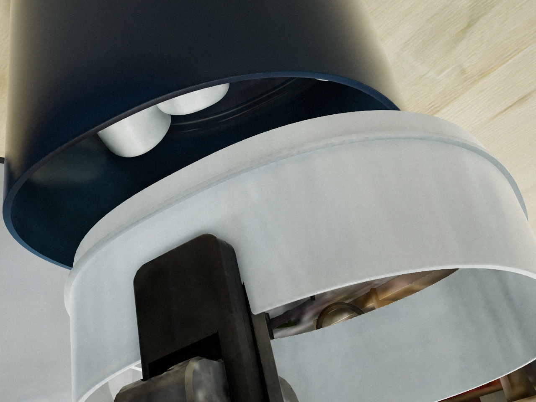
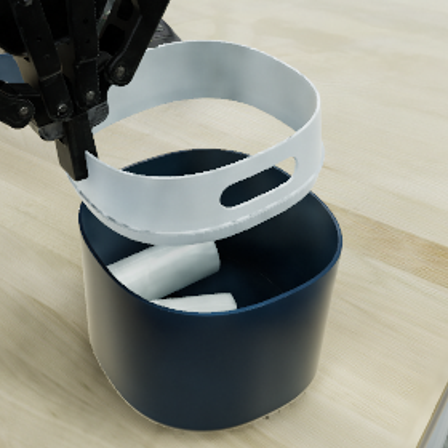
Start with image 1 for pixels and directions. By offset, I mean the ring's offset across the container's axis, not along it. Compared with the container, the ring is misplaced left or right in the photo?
Right
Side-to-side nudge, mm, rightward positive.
-20 mm
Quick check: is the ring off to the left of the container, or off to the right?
It's off to the right.
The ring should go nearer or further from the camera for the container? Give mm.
Further, 6 mm.
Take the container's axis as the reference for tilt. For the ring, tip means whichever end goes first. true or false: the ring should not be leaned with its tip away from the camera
true
